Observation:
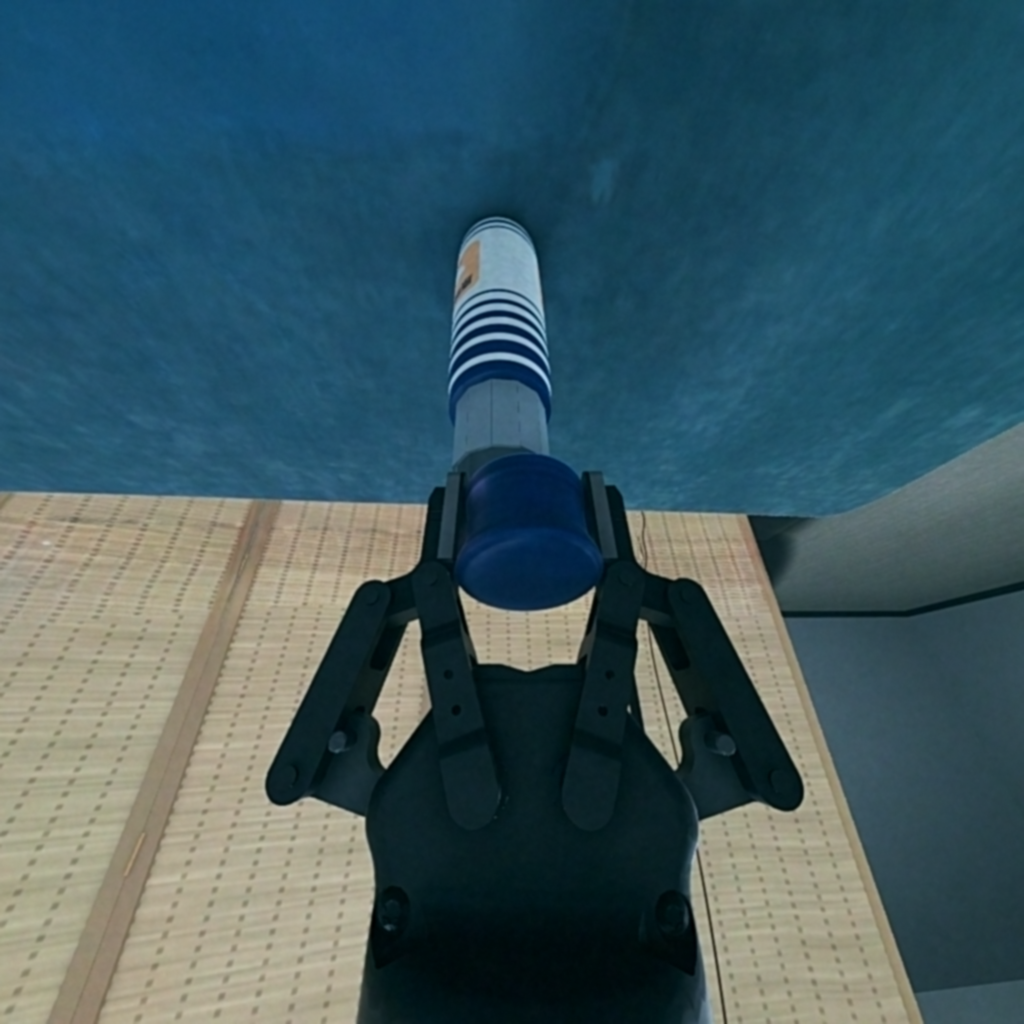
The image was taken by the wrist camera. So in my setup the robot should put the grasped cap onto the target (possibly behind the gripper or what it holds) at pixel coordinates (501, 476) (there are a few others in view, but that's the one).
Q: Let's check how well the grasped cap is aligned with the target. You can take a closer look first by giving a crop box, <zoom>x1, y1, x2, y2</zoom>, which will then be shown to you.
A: <zoom>380, 420, 620, 660</zoom>
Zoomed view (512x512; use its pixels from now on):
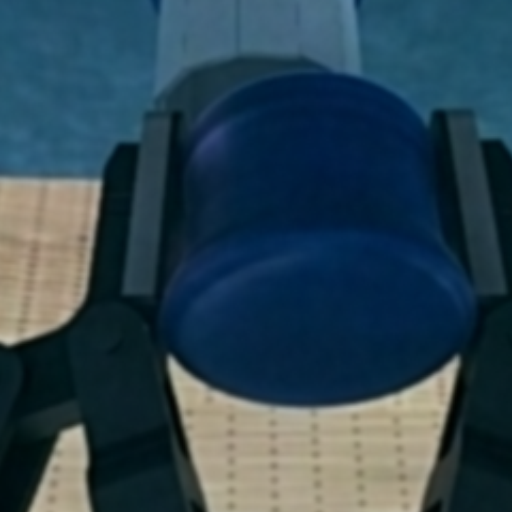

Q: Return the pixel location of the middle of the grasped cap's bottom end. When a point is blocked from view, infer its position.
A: (307, 167)

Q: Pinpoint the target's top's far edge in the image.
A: (263, 175)

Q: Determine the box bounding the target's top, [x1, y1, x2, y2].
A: [154, 51, 364, 175]

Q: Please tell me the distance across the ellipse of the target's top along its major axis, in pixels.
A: 210

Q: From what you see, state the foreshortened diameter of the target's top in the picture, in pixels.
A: 123

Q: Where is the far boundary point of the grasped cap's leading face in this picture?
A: (307, 243)

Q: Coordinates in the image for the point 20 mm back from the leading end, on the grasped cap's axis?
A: (313, 252)

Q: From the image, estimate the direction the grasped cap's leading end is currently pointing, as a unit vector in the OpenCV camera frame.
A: [-0.02, -0.75, 0.66]

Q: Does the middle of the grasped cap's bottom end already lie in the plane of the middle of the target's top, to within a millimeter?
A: no

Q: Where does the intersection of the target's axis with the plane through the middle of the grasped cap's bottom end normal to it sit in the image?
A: (259, 162)

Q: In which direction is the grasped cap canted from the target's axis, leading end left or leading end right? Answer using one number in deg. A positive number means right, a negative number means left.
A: 0

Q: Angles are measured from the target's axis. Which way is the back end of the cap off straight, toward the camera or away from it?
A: Toward the camera, by 11°.

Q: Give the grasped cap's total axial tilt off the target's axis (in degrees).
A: 11
